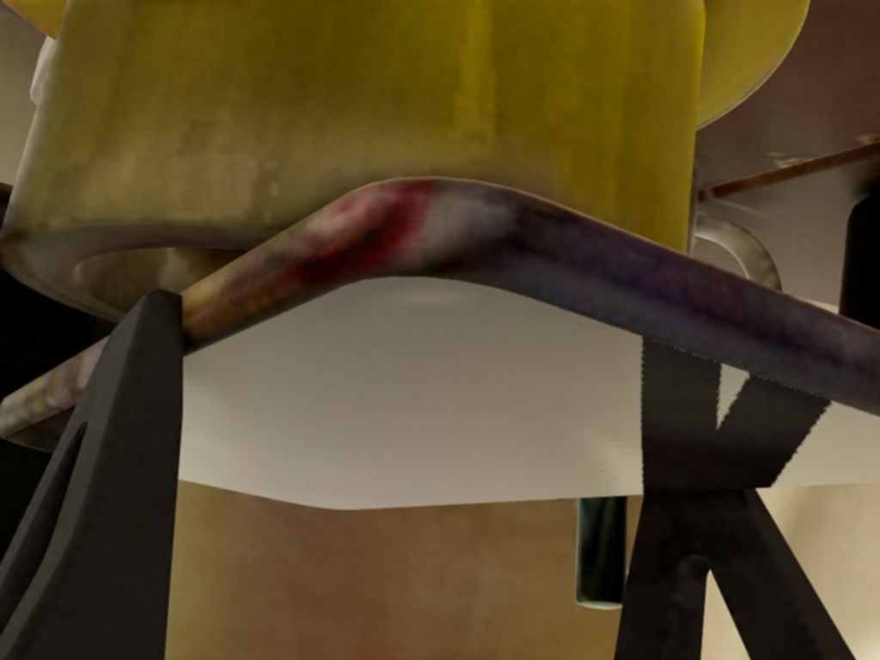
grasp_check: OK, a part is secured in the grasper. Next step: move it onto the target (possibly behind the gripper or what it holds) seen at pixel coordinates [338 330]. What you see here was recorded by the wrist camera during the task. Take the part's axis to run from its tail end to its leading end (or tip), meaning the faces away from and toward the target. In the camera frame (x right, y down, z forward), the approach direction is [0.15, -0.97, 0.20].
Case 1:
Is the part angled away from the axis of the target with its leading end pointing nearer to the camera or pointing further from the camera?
Further

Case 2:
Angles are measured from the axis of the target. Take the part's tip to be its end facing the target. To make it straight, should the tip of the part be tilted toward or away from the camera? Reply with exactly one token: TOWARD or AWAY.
TOWARD

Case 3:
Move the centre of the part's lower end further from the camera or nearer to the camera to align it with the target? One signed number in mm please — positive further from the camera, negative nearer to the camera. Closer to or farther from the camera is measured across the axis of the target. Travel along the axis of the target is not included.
-6

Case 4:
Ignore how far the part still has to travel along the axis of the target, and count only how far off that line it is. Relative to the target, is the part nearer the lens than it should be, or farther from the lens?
Farther

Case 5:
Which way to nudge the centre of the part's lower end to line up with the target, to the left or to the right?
Left

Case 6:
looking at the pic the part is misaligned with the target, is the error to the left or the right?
to the right

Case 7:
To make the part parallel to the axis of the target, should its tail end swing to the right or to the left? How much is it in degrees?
0°

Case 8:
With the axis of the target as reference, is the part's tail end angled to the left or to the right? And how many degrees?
0°

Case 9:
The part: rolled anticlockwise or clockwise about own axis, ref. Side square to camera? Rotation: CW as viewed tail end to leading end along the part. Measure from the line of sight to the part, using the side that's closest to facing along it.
Clockwise

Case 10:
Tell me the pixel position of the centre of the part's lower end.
(366, 398)

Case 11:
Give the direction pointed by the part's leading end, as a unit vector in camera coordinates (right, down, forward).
[0.14, -0.95, 0.29]

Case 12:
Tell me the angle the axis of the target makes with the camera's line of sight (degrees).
79°

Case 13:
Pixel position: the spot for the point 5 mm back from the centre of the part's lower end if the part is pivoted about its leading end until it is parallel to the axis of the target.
(361, 432)

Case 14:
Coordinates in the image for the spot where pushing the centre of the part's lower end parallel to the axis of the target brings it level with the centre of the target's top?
(376, 344)
